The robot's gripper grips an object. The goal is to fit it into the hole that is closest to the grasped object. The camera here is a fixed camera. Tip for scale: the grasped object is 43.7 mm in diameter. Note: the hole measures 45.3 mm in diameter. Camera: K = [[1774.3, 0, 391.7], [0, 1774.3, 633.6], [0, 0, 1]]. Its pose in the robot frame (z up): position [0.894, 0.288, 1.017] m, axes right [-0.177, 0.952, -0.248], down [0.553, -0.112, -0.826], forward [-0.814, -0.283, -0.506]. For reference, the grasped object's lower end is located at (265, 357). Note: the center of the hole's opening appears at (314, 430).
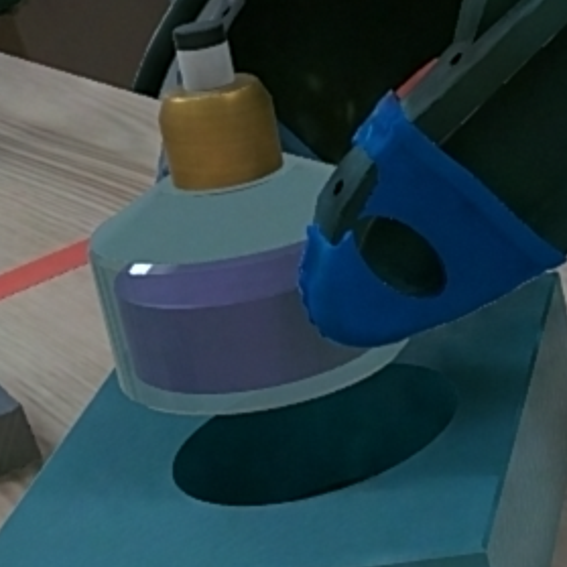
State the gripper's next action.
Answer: Tilt the object's tail end 6° left, pivoting on its bottom. Shift the object 4 mm right and 1 mm away from the camera. Then slide it straight in.
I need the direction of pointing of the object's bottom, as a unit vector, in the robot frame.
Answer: [0.06, -0.08, -1.00]
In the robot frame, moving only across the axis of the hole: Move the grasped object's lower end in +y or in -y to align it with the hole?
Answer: +y
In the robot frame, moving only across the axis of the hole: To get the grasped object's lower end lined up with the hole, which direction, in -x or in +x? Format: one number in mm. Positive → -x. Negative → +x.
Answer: 2
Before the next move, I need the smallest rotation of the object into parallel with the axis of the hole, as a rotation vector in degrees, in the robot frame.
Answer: [5, 3, 0]
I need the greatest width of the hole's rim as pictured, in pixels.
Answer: 297
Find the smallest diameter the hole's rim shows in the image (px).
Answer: 119
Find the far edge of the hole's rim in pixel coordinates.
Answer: (297, 377)
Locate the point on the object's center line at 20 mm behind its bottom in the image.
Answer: (238, 226)
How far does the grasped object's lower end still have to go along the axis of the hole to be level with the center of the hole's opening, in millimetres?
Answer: 14 mm
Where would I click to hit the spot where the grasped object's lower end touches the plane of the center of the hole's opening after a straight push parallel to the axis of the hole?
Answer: (291, 439)
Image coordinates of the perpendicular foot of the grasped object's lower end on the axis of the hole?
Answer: (289, 348)
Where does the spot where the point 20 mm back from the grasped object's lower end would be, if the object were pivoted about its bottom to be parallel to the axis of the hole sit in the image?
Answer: (226, 230)
